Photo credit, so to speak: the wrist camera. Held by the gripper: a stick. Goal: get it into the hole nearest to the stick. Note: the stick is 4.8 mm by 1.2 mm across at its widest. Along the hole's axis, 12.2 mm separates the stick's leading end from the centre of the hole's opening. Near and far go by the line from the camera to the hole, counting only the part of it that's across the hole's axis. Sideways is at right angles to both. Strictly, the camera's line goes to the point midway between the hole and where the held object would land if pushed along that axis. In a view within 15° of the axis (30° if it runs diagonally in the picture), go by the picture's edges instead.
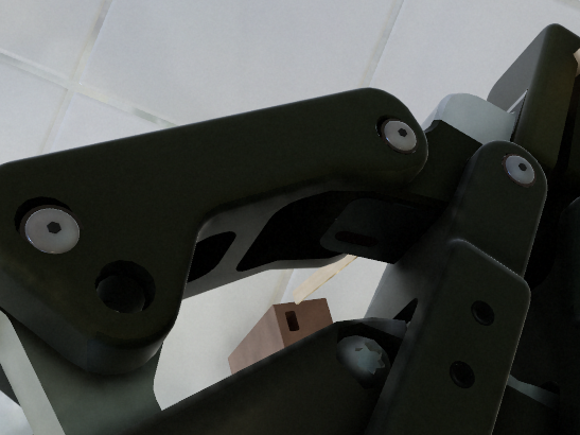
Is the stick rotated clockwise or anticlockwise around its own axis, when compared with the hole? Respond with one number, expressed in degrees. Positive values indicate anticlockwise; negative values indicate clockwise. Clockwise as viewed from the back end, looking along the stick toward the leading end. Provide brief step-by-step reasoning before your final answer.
Across its leading end, its midline runs from (293, 290) to (297, 304)
Matched to the hole, that would run from (293, 290) to (296, 304)
So it's rolled about 2° anticlockwise
Answer: 2

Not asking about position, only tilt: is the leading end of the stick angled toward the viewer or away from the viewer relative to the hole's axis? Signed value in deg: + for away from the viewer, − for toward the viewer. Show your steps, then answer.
Leading end at (295, 297)
30 mm back along its center line: (324, 274)
If it were straight, that would be at (329, 259)
The difference has a component of 13.9 px toward the viewer
At about 2.71 px/mm, that's 13.9 / 2.71 = 5.1 mm
Its back end leans asin(5.1 / 30) = 10° that way, so its leading end points away from the viewer
Answer: 10

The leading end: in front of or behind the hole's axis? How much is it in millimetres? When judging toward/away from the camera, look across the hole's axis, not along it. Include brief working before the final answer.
Leading end at (295, 297), hole at (292, 321)
Gap along the axis ≈ 12.2 mm
Pushed straight in, it lands at (283, 311)
Its miss has a component of 0.9 px away from the viewer
Scale that way ≈ 2.53 px/mm
Offset = 0.9 / 2.53 = 0.4 mm
Answer: Behind, 0.4 mm

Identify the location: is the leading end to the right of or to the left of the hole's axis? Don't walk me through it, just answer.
Left

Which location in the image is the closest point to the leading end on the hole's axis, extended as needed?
(304, 307)
